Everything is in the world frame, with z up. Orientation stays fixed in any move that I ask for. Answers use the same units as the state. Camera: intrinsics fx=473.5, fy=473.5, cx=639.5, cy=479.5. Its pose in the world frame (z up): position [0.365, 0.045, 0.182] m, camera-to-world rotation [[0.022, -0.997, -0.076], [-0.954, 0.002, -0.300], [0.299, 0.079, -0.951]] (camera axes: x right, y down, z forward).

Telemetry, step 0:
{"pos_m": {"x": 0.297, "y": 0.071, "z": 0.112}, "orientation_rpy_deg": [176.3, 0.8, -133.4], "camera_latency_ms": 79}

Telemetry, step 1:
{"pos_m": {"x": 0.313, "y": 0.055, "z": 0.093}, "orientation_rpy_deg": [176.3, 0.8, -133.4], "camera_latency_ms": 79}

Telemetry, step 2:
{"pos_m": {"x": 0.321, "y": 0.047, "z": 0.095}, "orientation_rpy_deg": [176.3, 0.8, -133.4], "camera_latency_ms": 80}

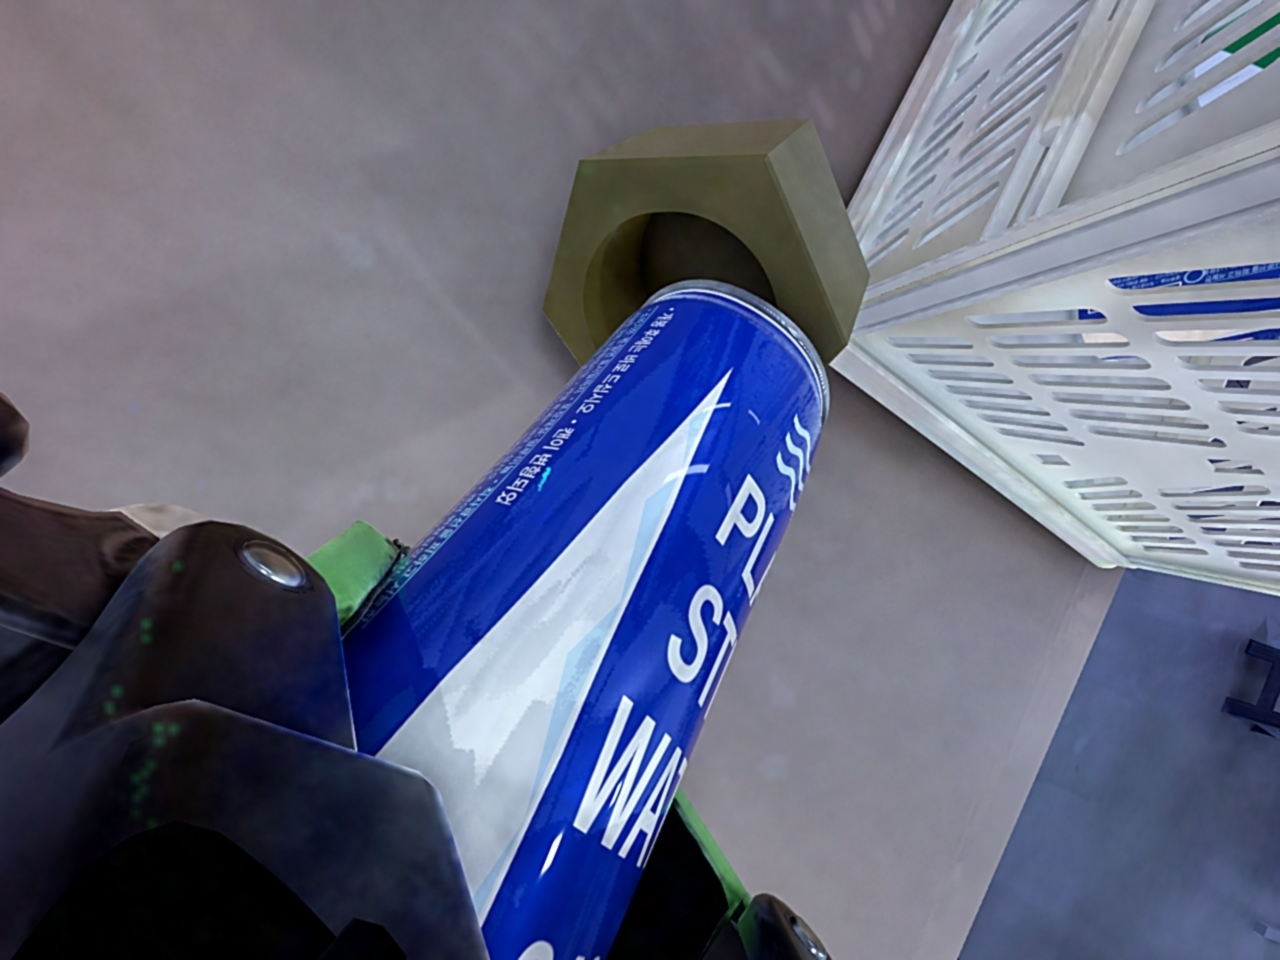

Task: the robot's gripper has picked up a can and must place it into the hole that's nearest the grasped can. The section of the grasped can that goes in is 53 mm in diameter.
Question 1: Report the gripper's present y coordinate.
0.047
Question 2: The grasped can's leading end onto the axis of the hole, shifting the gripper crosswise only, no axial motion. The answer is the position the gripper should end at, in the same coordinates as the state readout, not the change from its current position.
{"x": 0.329, "y": 0.062, "z": 0.087}
